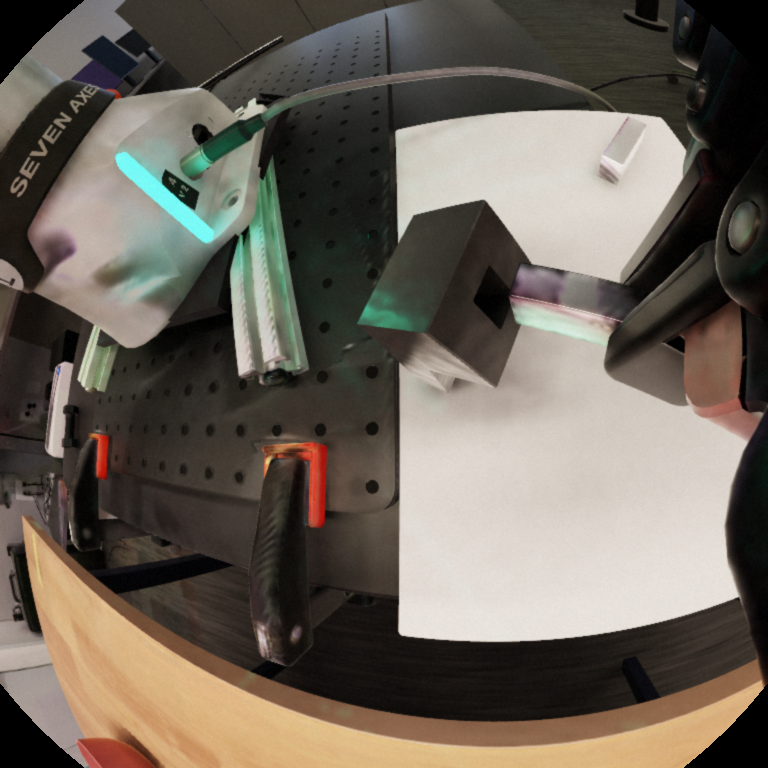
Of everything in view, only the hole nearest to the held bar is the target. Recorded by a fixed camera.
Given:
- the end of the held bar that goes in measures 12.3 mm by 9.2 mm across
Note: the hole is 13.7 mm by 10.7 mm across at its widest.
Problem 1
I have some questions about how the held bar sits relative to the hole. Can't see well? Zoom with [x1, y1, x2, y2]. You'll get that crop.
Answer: [390, 140, 700, 450]
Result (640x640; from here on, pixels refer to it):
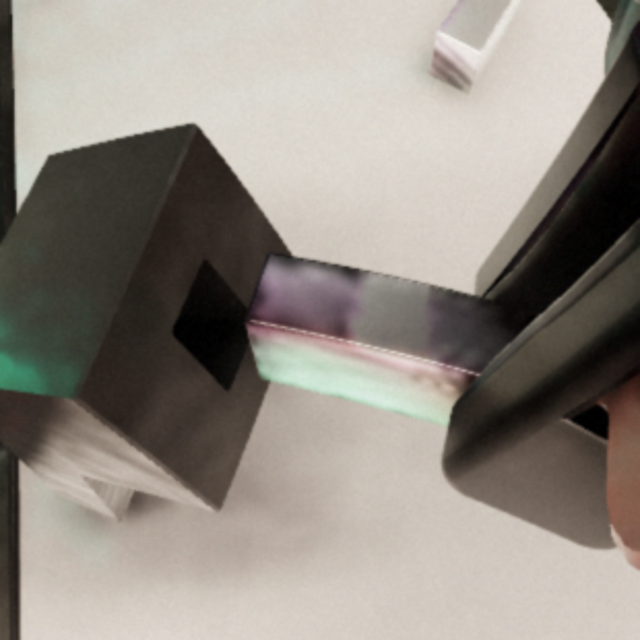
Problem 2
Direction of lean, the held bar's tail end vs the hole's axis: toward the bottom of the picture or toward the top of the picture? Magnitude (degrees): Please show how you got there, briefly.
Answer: Leading end at (263, 316)
20 mm back along its center line: (448, 360)
If it were straight, that would be at (443, 331)
The difference has a component of 29.3 px toward the bottom of the picture
At about 10.69 px/mm, that's 29.3 / 10.69 = 2.7 mm
Its tail end leans asin(2.7 / 20) = 8° that way, so its leading end points toward the top of the picture
=> Down, 8°
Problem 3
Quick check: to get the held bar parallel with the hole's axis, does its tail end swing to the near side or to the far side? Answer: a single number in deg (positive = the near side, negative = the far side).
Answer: 17
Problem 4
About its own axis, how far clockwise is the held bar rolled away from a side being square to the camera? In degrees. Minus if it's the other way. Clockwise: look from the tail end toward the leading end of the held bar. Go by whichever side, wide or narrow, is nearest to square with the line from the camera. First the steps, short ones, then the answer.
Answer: Across its leading end, its midline runs from (251, 353) to (273, 282)
Square to the camera, that would run from (255, 359) to (269, 274)
So it's rolled about 30° clockwise
=> 30
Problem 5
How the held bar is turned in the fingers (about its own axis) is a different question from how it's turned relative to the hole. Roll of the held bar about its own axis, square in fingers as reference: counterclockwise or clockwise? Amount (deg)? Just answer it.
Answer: 0°
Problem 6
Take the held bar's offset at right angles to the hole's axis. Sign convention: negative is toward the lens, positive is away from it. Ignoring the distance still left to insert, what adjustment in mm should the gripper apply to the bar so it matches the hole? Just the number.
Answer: 3.7
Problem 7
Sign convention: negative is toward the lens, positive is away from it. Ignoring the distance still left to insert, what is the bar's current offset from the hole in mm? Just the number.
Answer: -3.7
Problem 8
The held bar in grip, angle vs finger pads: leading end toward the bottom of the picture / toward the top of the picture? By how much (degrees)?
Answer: 0°
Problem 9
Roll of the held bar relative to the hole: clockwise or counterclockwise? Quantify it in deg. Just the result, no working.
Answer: Clockwise, 1°
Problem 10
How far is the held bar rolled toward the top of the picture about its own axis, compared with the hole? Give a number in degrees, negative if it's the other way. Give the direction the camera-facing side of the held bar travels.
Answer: 1
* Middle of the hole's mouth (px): (217, 326)
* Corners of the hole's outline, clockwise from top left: (203, 254), (256, 320), (229, 394), (170, 333)
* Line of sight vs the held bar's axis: 75°
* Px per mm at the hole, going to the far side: 4.9
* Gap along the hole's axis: 8.6 mm
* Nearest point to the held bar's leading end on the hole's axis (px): (280, 330)
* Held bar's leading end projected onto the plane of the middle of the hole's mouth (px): (198, 313)
